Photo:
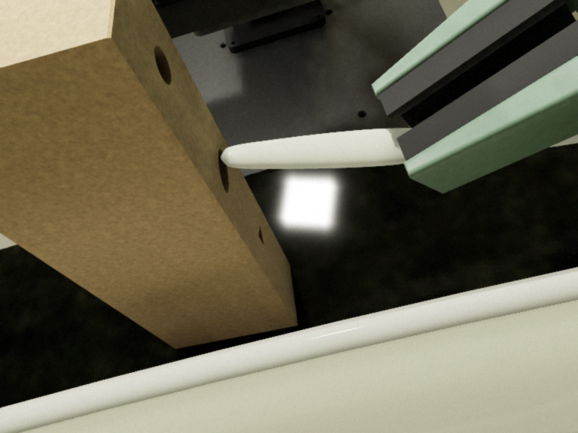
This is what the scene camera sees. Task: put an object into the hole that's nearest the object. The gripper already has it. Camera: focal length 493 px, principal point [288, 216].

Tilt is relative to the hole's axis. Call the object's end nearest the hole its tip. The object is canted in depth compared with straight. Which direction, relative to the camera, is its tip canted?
Toward the camera

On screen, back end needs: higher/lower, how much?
Higher, 9°

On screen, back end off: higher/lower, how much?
Lower, 9°

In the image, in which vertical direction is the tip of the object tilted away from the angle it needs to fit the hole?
Up

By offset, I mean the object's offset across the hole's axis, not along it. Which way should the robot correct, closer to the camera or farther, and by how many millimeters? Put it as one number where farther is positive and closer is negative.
+3.2 mm

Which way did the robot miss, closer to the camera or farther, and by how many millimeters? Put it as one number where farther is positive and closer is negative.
-3.2 mm

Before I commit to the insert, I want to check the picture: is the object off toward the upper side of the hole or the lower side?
It's off toward the upper side in the picture.
